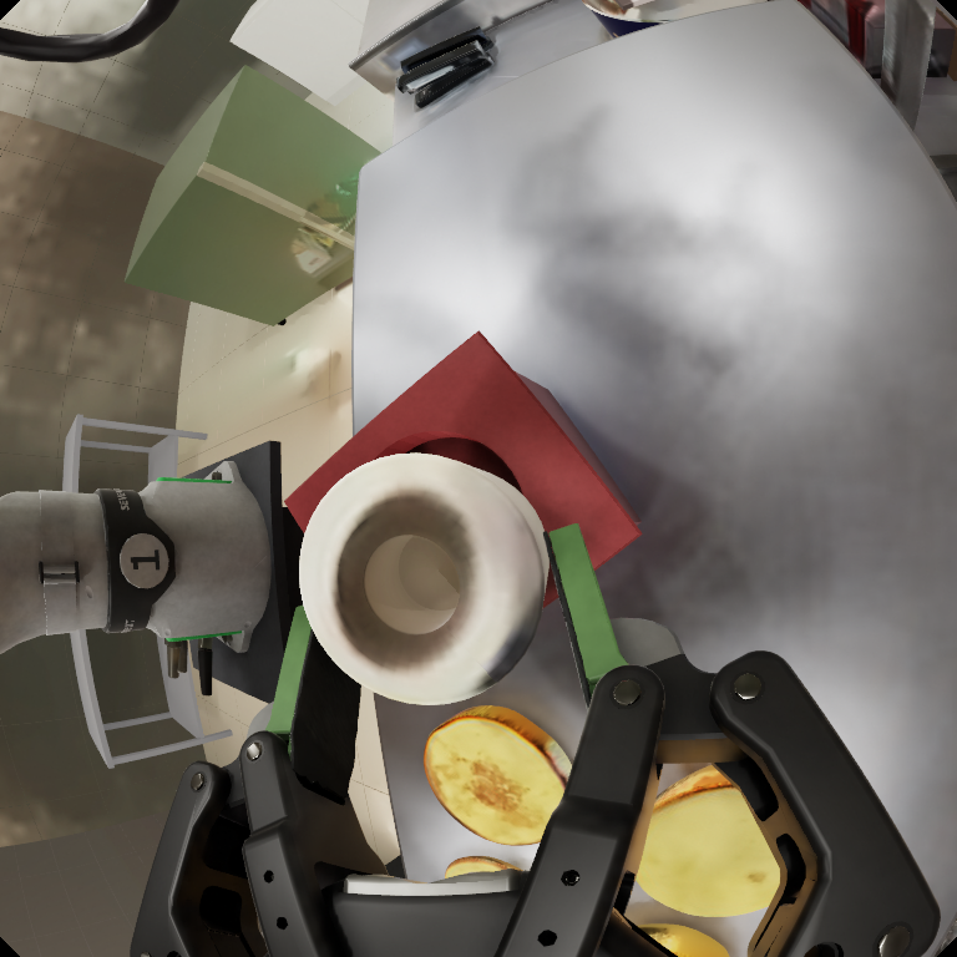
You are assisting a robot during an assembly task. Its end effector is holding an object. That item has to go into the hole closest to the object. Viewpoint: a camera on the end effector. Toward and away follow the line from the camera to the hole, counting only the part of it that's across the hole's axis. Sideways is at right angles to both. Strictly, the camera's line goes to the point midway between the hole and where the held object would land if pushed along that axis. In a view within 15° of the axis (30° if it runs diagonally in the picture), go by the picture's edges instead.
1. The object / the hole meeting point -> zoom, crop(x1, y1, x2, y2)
crop(260, 290, 650, 680)
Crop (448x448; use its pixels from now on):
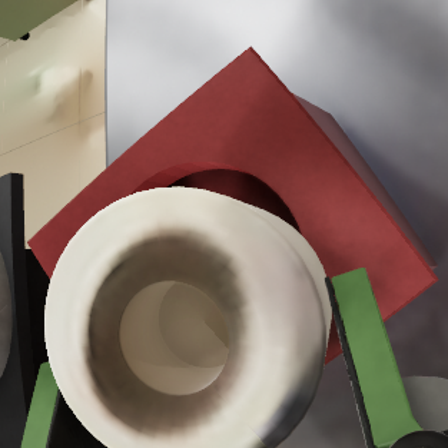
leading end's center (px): [226, 308]
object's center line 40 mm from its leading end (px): [182, 333]
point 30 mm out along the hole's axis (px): [163, 278]
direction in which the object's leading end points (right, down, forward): [0.18, 0.04, 0.98]
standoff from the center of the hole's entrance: 4.0 mm

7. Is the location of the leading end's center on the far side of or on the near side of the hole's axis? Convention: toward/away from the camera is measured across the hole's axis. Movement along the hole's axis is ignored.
near side

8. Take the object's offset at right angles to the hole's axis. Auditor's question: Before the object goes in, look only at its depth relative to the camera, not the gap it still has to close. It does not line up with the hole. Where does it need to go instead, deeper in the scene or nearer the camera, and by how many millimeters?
Deeper in the scene, 3.4 mm

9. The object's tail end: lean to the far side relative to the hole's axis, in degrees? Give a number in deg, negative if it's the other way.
-1

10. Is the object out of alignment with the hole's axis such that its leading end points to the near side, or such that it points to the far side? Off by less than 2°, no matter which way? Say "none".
none
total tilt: 2°
